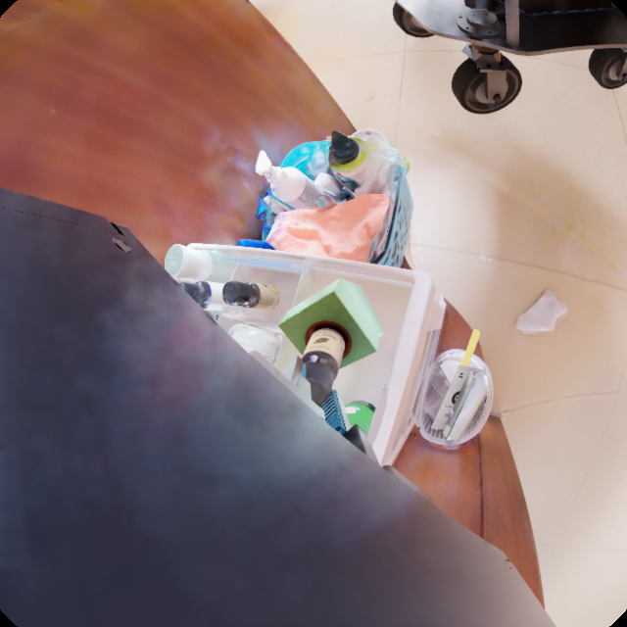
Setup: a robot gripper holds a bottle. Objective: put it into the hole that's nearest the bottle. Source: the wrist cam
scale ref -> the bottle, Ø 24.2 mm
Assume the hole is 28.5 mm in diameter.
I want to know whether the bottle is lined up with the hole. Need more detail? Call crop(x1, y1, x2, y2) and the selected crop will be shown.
crop(270, 300, 390, 420)
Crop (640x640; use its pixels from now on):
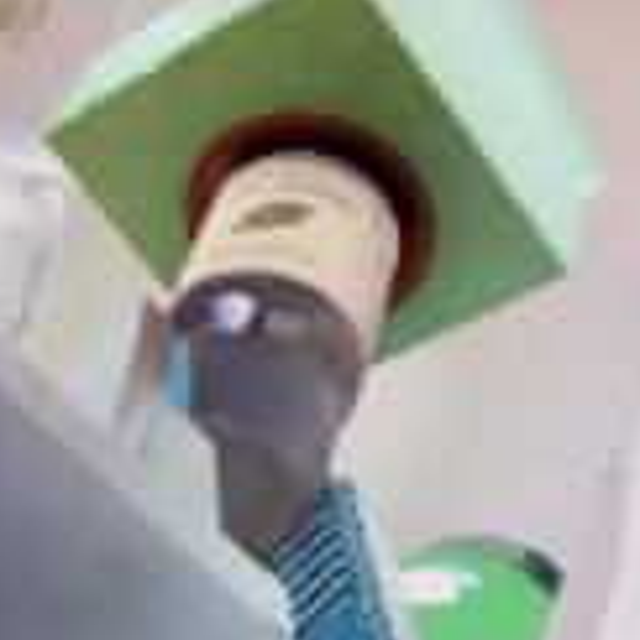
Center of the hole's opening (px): (308, 224)
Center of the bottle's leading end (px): (304, 233)
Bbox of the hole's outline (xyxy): [201, 126, 418, 316]
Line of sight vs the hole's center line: 33°
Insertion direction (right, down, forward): [0.24, -0.43, 0.87]
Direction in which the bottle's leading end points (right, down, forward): [0.20, -0.36, 0.91]
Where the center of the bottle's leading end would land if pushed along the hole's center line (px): (309, 221)
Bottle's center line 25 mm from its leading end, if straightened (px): (261, 345)
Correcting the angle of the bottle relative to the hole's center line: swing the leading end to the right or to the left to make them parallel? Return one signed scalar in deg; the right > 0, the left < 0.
1
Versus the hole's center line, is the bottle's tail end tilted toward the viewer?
Yes
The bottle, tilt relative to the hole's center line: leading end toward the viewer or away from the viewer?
Away
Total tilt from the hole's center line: 5°
